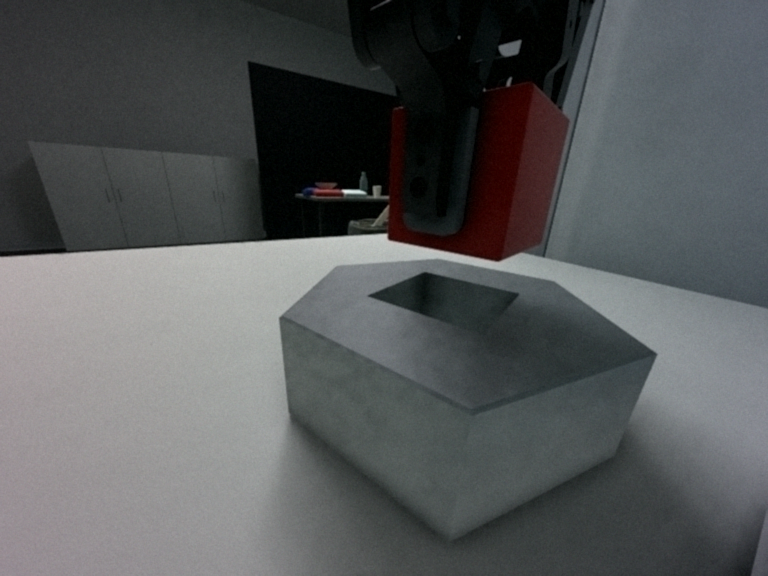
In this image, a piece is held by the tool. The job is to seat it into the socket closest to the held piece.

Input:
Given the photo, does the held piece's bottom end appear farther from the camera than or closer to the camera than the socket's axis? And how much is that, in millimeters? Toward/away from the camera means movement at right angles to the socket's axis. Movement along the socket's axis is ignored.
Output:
farther, 3.3 mm
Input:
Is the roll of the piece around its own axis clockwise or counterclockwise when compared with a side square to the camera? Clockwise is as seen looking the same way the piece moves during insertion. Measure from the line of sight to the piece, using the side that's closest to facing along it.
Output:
clockwise
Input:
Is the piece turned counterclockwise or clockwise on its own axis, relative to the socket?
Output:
clockwise
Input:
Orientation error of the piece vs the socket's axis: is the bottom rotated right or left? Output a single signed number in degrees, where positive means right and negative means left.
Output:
0
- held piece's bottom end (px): (465, 243)
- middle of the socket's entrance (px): (446, 294)
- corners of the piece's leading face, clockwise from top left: (385, 240), (445, 231), (541, 245), (499, 263)
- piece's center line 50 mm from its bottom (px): (483, 113)
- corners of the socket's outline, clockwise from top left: (366, 296), (424, 271), (520, 293), (483, 334)
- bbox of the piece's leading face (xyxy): [385, 231, 541, 263]
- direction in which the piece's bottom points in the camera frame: [-0.04, 0.94, 0.34]
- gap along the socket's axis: 24.2 mm
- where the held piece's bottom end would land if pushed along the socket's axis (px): (458, 293)
